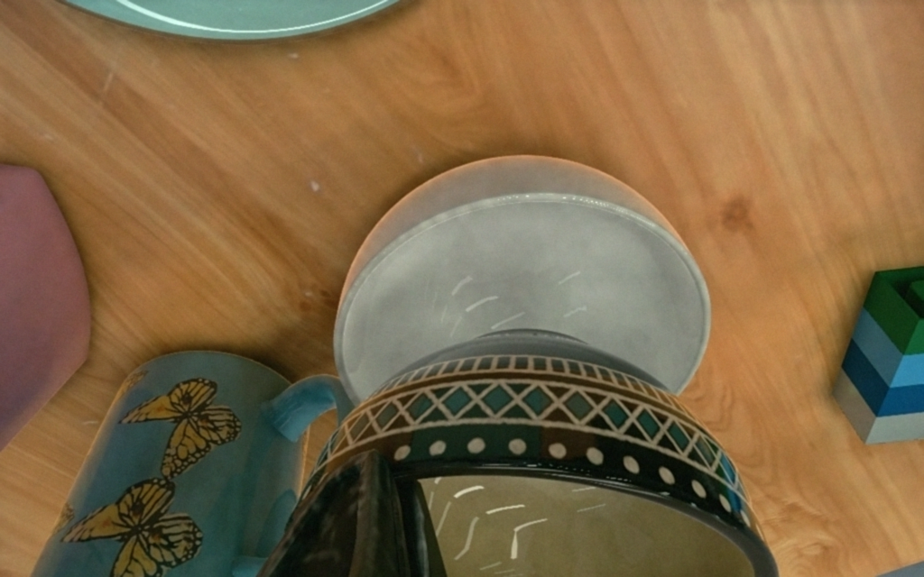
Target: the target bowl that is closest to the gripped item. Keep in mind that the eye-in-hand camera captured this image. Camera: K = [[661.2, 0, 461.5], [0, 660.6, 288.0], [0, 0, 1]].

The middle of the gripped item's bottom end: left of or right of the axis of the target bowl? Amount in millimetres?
0 mm

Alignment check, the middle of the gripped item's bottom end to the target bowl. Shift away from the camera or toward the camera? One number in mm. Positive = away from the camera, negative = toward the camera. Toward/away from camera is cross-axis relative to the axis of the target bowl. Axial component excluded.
0

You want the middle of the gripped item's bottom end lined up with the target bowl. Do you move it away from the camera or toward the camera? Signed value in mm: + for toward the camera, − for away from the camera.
0
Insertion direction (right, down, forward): [-0.05, -0.62, 0.78]
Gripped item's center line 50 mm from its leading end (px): [522, 550]
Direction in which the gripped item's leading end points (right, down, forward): [0.11, -0.70, 0.70]
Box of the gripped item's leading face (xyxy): [439, 325, 621, 436]
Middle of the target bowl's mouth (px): [523, 356]

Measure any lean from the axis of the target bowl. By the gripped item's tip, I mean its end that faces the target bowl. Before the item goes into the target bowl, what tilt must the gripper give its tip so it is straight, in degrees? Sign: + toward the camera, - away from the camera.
-5°

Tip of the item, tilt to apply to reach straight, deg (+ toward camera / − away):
-5°
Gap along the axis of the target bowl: 13 mm
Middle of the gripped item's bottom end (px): [529, 386]
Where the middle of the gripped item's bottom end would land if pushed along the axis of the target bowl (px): [523, 355]

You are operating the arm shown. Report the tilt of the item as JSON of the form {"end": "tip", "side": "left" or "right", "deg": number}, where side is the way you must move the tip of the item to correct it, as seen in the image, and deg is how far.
{"end": "tip", "side": "left", "deg": 10}

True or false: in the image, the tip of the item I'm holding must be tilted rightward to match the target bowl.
False
